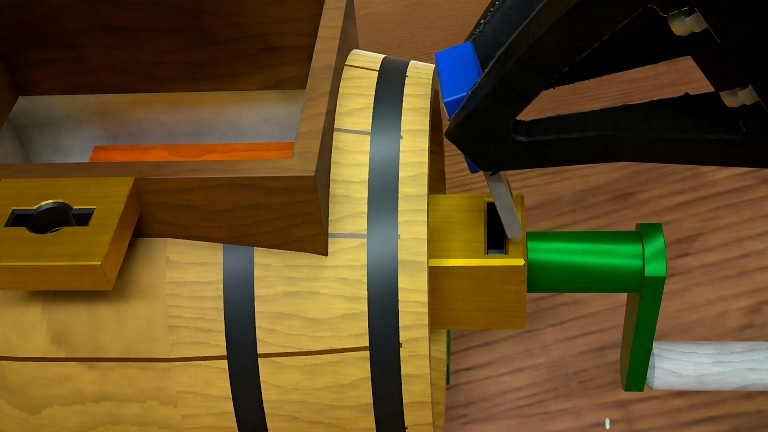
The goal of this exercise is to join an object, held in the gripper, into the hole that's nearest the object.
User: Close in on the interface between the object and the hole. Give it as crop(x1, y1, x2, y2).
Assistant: crop(360, 20, 690, 350)
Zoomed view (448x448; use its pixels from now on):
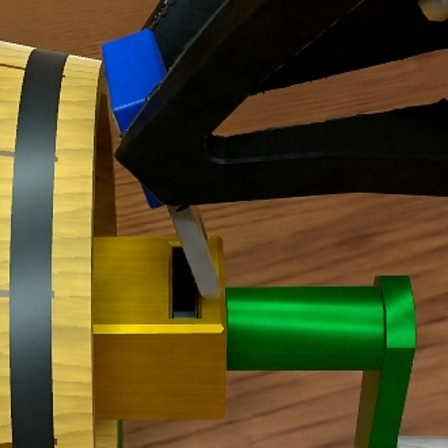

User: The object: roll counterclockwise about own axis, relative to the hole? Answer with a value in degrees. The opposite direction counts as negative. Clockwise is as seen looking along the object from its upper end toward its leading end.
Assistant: +7

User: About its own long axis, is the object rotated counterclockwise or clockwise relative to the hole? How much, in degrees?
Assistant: 7 degrees counterclockwise

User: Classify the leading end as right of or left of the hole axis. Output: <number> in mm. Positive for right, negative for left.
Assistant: +4

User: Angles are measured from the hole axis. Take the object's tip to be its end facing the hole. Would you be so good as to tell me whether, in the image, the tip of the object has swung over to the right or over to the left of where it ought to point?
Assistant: It has swung 16° over to the right.

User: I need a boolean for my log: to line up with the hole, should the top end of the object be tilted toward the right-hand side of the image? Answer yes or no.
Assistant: yes

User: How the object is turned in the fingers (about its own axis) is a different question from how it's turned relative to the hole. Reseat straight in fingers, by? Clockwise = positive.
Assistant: +10°

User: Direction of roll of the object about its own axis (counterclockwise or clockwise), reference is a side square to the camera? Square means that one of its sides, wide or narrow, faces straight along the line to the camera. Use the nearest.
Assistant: Clockwise

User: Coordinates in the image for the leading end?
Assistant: (207, 270)

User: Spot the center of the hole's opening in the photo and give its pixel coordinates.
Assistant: (184, 278)

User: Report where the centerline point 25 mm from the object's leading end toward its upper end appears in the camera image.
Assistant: (172, 176)

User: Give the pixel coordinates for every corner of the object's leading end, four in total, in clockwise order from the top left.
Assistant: (193, 242), (207, 237), (222, 299), (207, 304)

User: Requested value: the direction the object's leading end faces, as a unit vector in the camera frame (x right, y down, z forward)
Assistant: [0.34, 0.70, 0.62]

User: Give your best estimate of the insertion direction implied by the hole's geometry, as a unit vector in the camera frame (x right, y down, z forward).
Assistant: [0.08, 0.73, 0.68]

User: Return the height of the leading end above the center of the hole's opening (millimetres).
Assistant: 2

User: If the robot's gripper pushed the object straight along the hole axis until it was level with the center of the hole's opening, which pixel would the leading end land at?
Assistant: (207, 279)
